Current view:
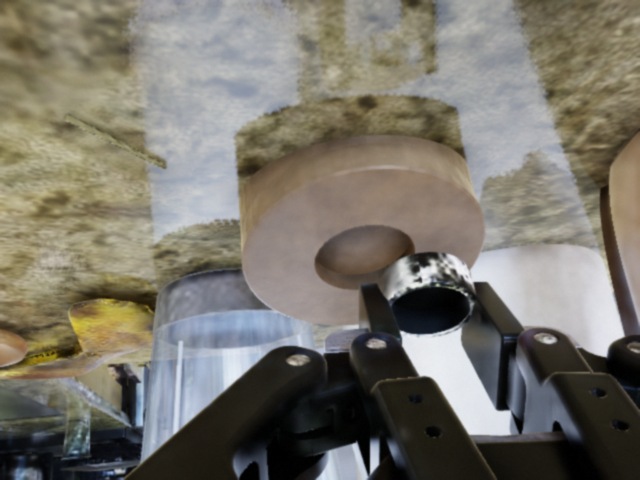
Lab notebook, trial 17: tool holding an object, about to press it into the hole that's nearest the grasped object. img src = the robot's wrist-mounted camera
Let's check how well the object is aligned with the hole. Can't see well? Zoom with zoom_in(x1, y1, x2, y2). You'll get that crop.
zoom_in(260, 30, 640, 410)
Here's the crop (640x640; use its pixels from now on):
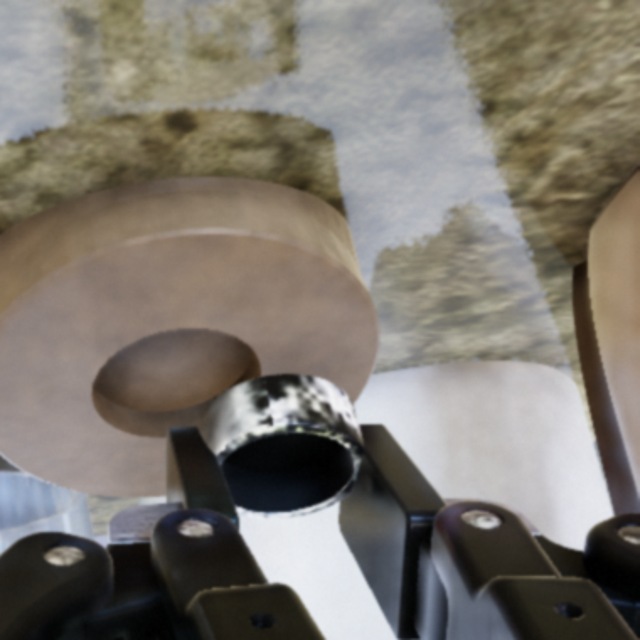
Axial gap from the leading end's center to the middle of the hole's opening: 16 mm

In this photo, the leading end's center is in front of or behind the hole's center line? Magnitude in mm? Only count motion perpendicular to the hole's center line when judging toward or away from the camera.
In front, 3 mm

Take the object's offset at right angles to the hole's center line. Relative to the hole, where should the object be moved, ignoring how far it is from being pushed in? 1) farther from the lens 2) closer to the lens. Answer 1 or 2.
1
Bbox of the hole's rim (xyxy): [92, 328, 261, 437]

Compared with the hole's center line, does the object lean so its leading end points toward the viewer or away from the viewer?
Away

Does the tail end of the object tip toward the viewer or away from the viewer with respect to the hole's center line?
Toward
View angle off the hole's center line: 52.0 degrees
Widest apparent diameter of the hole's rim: 171 px
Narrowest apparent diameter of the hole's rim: 106 px
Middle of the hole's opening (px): (176, 386)
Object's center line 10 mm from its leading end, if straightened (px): (289, 470)
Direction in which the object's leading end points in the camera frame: [-0.02, -0.74, 0.67]
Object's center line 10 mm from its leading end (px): (283, 469)
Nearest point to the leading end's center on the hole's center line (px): (190, 452)
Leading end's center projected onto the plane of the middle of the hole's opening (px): (256, 358)
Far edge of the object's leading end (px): (283, 468)
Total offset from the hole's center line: 16 mm
